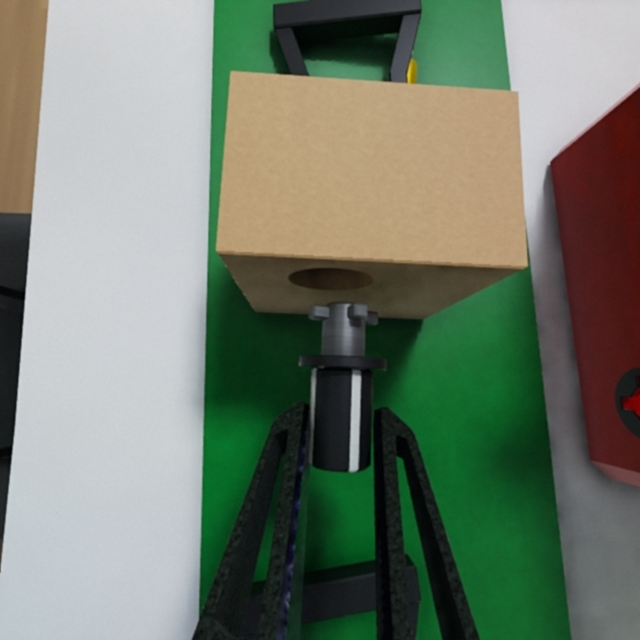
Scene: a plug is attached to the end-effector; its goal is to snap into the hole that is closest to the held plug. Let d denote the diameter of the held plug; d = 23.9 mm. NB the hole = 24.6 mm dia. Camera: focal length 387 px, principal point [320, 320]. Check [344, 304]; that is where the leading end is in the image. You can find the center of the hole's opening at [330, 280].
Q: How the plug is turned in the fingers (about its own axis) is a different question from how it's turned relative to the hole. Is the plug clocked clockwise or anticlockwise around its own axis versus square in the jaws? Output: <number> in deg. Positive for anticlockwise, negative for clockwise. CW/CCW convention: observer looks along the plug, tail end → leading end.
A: +16

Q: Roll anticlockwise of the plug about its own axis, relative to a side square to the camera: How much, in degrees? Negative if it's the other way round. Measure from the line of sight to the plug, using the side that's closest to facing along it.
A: +19

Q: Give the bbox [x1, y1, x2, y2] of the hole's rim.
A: [287, 267, 373, 290]

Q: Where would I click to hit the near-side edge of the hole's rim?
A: [330, 267]

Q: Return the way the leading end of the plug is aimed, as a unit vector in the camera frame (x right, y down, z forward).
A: [0.04, -0.99, 0.15]

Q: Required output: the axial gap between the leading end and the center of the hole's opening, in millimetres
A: 7.1

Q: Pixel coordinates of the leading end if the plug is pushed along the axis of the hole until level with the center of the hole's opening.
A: [345, 280]

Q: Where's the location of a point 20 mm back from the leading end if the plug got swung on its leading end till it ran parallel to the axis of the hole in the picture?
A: [342, 375]
